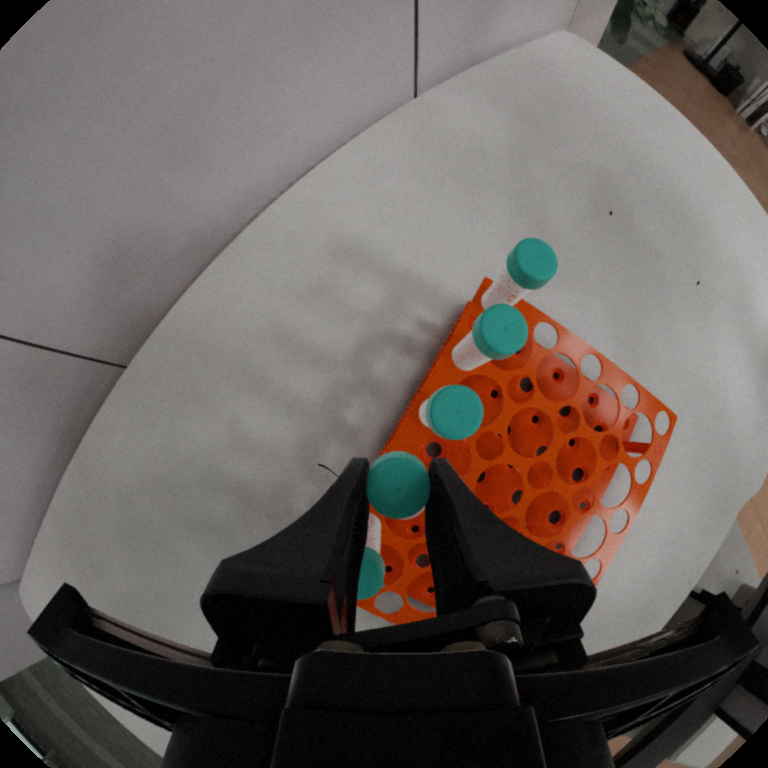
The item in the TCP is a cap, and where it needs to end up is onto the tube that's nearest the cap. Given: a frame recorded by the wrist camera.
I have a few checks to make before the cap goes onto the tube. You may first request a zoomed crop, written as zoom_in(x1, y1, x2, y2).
zoom_in(310, 380, 460, 530)
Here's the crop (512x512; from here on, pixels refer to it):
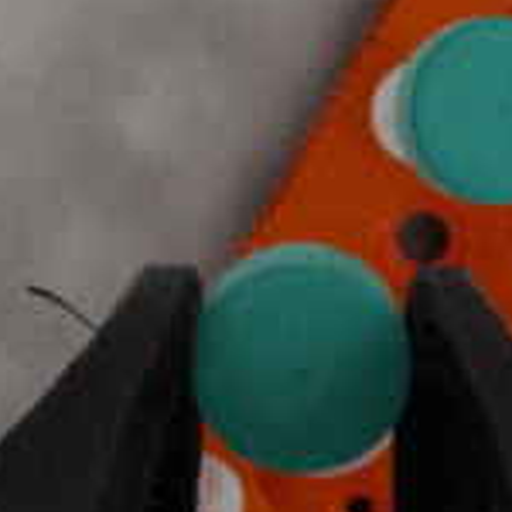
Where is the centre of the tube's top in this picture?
[325, 403]
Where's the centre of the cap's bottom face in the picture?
[299, 347]
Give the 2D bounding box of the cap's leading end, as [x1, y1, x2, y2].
[193, 242, 406, 447]
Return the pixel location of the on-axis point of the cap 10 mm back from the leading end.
[301, 371]
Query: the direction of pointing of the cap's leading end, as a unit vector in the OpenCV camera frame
[0.02, 0.05, 1.00]
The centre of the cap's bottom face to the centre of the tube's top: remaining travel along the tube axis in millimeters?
Unclear when looking along the axis: about 5 to 19 mm. A look from the side would help.
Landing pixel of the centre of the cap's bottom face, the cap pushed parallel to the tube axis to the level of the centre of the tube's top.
[297, 332]
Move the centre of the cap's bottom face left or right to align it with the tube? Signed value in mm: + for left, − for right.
-3.0
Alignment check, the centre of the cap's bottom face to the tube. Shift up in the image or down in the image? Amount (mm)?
down, 7.8 mm
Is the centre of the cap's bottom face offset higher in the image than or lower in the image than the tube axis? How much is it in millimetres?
higher, 7.8 mm
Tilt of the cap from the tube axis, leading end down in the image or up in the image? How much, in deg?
up, 2°
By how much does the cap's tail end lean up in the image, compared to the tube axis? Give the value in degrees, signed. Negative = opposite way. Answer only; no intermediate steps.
-2
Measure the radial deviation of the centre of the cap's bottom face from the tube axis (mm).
8.4 mm
